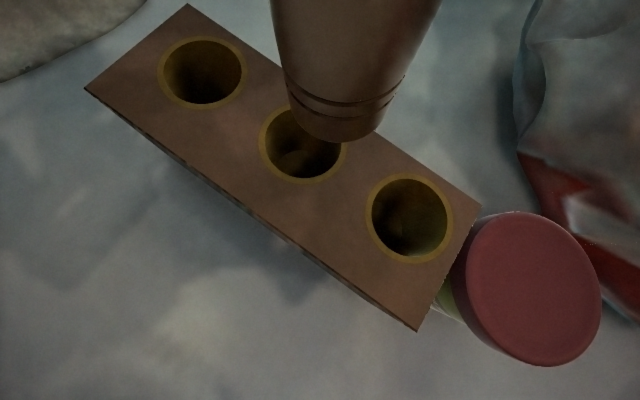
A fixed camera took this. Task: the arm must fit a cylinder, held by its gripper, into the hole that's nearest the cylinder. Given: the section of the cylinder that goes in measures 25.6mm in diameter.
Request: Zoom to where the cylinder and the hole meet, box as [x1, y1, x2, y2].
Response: [240, 0, 480, 240]
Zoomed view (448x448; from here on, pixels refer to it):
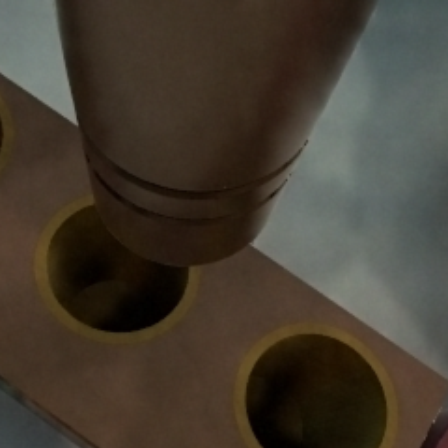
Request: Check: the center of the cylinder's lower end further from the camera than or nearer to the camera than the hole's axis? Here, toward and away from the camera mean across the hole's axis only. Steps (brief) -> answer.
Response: Lower end at (184, 183), hole at (118, 264)
Gap along the axis ≈ 21.7 mm
Pushed straight in, it lands at (163, 258)
Its miss has a component of 14.5 px further from the camera
Scale that way ≈ 4.91 px/mm
Offset = 14.5 / 4.91 = 3.0 mm
=> further
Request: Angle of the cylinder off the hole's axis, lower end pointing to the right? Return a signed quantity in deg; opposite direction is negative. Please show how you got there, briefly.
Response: Lower end at (184, 183)
10 mm back along its center line: (190, 131)
If it were straight, that would be at (199, 129)
The difference has a component of 7.8 px to the left
At about 8.49 px/mm, that's 7.8 / 8.49 = 0.9 mm
Its rear end leans asin(0.9 / 10) = 5° that way, so its lower end points to the right
=> +5
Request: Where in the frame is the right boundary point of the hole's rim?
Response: (188, 277)
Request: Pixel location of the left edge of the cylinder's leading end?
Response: (94, 170)
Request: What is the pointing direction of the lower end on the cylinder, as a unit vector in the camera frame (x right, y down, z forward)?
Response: [0.00, 0.19, 0.98]
